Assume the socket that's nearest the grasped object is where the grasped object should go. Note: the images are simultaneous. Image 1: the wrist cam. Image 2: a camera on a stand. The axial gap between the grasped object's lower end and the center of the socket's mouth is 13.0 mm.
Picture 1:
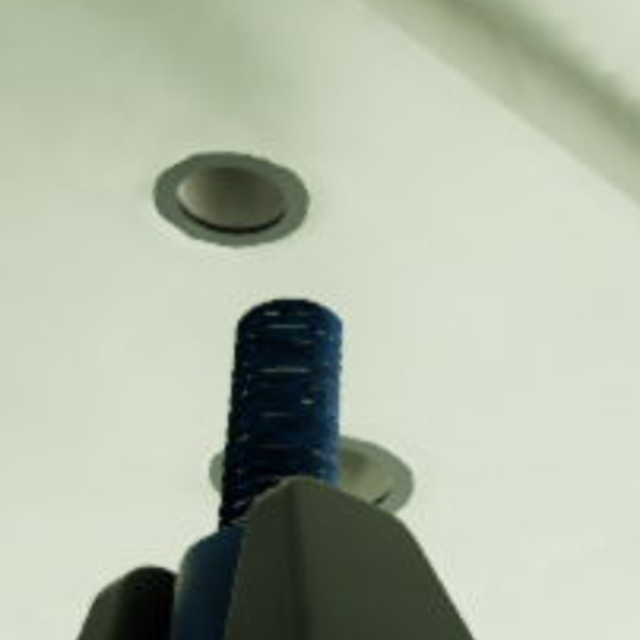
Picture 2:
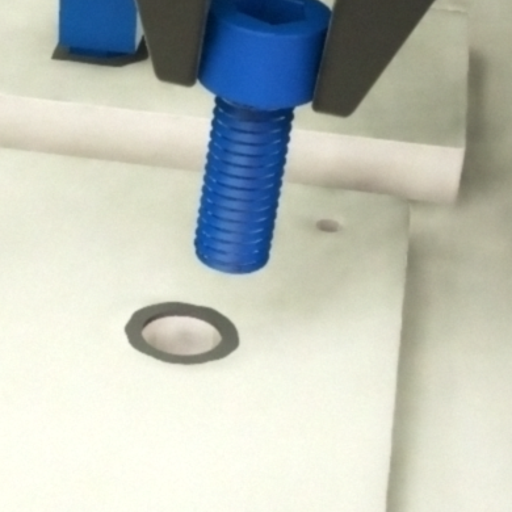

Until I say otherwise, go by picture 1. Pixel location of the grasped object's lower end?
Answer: (289, 326)
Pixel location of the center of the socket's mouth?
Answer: (232, 201)
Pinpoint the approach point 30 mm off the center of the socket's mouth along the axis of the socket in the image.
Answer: (186, 536)
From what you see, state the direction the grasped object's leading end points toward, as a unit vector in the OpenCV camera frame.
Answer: [0.00, -0.75, 0.66]
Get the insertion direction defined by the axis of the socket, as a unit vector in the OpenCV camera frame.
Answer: [0.03, -0.78, 0.63]
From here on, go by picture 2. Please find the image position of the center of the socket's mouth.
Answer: (181, 332)
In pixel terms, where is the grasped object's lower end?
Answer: (230, 254)
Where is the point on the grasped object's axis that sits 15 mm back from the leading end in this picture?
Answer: (251, 127)
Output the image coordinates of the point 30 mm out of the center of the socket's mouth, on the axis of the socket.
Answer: (200, 89)
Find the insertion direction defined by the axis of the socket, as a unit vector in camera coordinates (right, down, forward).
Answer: [-0.04, 0.83, 0.56]
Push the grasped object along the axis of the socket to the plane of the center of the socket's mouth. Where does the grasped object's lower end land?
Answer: (221, 354)
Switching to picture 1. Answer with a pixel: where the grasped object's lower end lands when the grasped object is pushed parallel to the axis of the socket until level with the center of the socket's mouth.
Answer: (302, 195)
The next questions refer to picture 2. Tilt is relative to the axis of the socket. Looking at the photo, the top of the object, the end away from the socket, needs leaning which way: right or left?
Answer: left
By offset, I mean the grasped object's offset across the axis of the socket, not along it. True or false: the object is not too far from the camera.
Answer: True
